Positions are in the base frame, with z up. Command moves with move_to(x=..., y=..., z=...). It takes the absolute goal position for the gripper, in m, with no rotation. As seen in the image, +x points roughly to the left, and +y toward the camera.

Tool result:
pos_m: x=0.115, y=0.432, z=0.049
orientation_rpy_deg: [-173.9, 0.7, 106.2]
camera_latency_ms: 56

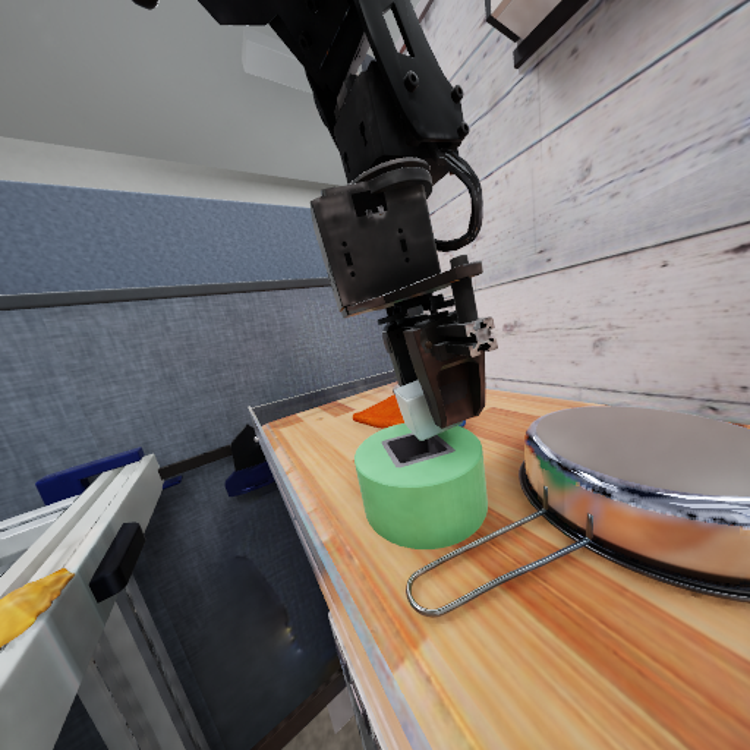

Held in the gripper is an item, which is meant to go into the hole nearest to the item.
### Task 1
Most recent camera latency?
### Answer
56 ms
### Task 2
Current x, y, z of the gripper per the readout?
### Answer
x=0.115, y=0.432, z=0.049
